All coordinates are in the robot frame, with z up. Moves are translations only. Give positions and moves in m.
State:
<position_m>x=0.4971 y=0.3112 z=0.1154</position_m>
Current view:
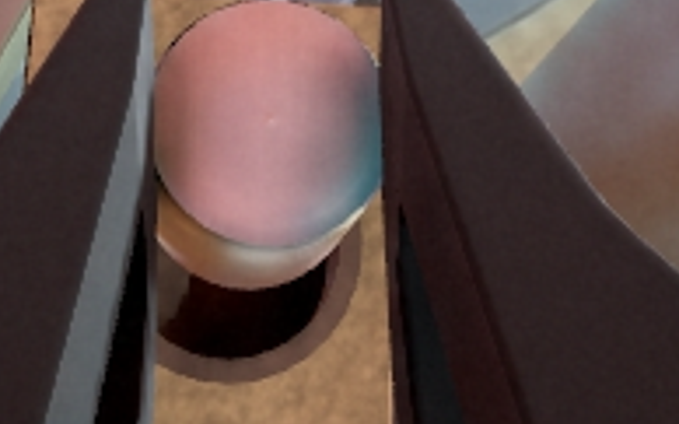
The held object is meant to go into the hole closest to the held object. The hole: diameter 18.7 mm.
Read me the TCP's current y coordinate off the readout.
0.3112
